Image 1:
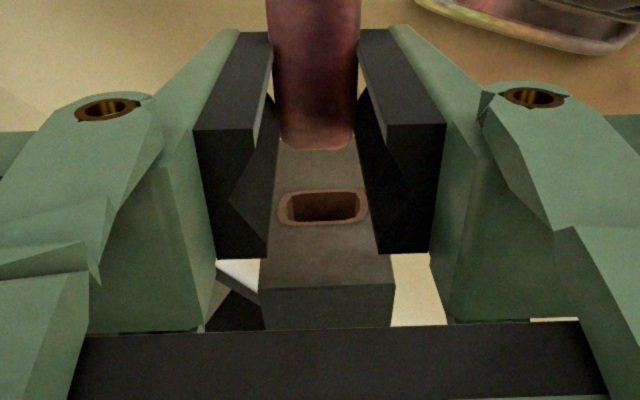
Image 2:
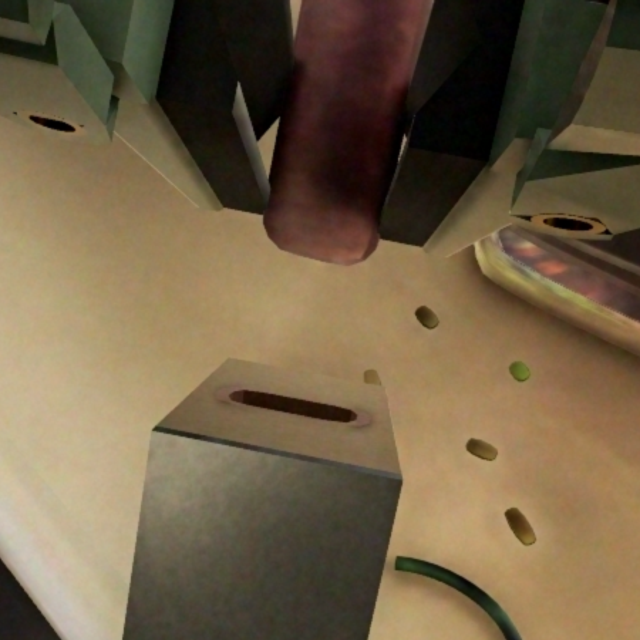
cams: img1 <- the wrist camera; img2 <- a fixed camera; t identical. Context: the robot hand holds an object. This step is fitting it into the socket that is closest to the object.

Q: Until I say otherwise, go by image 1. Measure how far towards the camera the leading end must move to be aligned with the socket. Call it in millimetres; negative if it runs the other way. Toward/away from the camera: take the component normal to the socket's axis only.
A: -3
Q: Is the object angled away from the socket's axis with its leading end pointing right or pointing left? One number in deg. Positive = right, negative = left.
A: -1
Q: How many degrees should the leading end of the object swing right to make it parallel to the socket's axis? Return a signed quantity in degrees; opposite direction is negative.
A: 1
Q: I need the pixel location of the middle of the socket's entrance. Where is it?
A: [322, 206]
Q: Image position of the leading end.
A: [319, 144]
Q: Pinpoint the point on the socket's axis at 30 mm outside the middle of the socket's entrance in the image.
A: [318, 117]
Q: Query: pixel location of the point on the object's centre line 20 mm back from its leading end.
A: [317, 69]
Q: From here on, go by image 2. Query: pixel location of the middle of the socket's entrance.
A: [293, 405]
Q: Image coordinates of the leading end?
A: [318, 260]
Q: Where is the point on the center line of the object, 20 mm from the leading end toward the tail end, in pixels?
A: [344, 126]
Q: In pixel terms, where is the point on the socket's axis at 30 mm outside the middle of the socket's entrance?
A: [327, 222]
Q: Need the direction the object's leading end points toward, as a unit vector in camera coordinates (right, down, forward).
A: [-0.18, 0.95, 0.24]
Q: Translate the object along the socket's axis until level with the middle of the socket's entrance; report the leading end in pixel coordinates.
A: [291, 408]
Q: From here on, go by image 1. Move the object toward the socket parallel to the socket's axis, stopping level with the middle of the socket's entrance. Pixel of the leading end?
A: [322, 212]
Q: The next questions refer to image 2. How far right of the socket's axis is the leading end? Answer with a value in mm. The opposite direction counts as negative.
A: 0
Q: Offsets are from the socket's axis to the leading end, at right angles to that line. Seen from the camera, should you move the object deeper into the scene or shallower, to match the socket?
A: Deeper
